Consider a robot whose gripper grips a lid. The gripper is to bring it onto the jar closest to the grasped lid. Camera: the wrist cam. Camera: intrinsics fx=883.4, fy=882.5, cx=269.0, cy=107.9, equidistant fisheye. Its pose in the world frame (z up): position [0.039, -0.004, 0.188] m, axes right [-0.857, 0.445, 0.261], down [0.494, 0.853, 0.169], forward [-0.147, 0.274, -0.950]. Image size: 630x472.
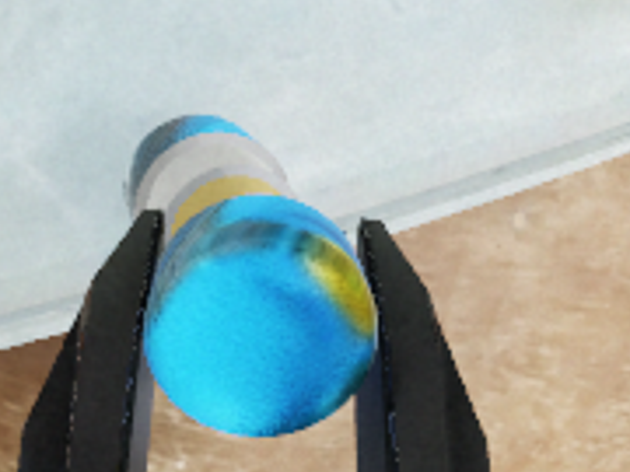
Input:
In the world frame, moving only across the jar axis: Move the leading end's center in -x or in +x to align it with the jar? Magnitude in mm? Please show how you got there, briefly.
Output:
Move right ≈ 0.5 mm, along [-0.89, 0.46, 0.00]
Move down in the image ≈ -2.9 mm, along [0.46, 0.89, 0.00]
x: 0.5 × -0.89 + -2.9 × 0.46 = -1.8 mm
Answer: -x, 1.8 mm

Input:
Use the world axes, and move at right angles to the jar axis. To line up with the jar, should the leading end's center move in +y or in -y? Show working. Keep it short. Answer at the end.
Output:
Move right ≈ 0.5 mm, along [-0.89, 0.46, 0.00]
Move down in the image ≈ -2.9 mm, along [0.46, 0.89, 0.00]
y: 0.5 × 0.46 + -2.9 × 0.89 = -2.4 mm
Answer: -y

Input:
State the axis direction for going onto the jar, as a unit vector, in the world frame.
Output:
[0.00, 0.00, -1.00]

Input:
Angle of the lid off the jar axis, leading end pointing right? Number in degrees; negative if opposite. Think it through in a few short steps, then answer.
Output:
Leading end at (259, 293)
10 mm back along its center line: (260, 318)
If it were straight, that would be at (275, 317)
The difference has a component of 15.4 px left
At about 6.58 px/mm, that's 15.4 / 6.58 = 2.3 mm
Its back end leans asin(2.3 / 10) = 13° that way, so its leading end points right
Answer: 13

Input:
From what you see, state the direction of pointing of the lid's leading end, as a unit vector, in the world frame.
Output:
[-0.21, 0.11, -0.97]

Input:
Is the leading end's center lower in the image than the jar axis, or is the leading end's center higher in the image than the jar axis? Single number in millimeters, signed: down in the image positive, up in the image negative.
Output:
2.9

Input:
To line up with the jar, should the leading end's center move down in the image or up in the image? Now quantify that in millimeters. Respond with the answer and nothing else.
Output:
Up, 2.9 mm

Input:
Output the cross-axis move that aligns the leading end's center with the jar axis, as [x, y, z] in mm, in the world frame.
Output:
[-1.8, -2.3, 0.0]
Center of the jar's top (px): (234, 237)
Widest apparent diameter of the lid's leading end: 210 px
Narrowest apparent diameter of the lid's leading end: 192 px
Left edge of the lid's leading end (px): (153, 293)
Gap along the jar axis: 19.7 mm
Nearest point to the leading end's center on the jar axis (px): (262, 276)
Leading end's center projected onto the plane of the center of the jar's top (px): (231, 253)
